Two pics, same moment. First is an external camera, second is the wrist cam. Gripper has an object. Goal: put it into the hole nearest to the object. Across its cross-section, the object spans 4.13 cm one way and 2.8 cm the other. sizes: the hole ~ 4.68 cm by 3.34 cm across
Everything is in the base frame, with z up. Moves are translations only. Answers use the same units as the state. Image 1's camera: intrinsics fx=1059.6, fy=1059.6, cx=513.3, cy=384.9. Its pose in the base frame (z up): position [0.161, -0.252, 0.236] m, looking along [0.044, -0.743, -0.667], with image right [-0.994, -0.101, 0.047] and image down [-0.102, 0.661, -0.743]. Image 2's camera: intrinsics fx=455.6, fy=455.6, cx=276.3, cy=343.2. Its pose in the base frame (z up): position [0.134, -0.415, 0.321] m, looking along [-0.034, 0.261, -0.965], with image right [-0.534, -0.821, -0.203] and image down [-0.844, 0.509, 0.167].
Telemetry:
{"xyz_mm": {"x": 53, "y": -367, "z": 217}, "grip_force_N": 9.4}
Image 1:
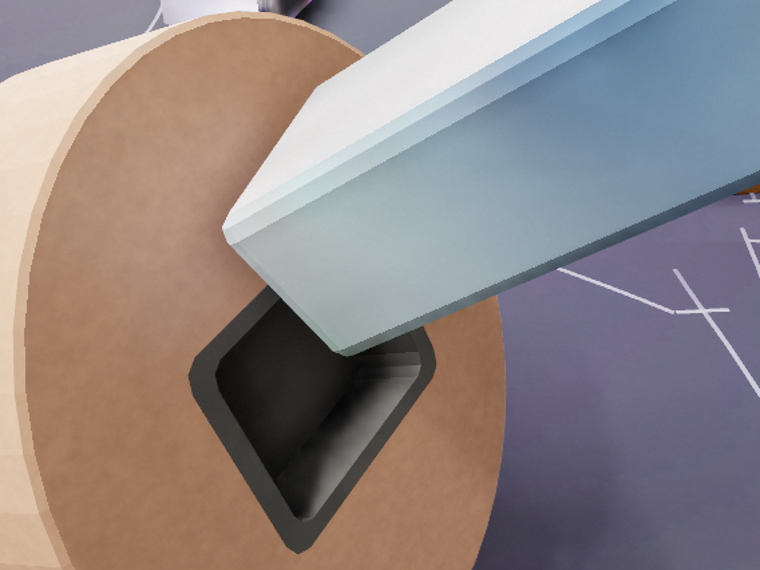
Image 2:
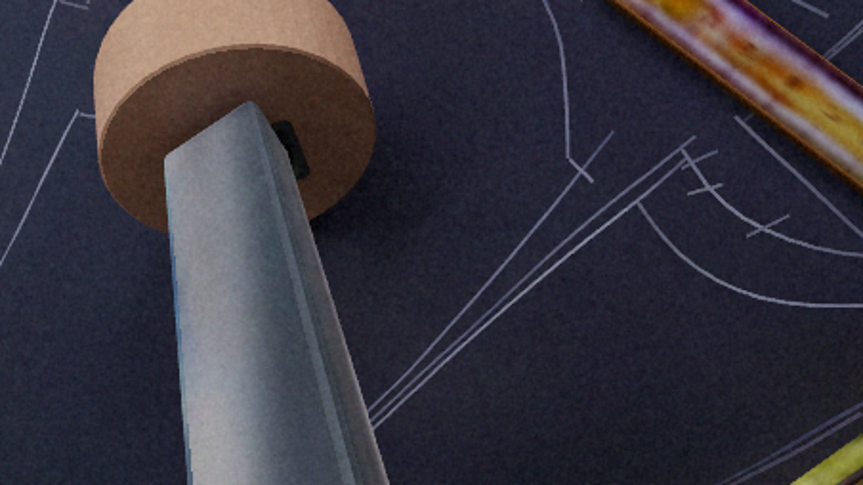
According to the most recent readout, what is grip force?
9.4 N
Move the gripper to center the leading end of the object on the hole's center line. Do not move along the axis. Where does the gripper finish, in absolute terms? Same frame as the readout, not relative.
{"x": 43, "y": -362, "z": 193}
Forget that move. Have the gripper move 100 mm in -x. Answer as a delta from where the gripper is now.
{"x": -100, "y": 0, "z": 0}
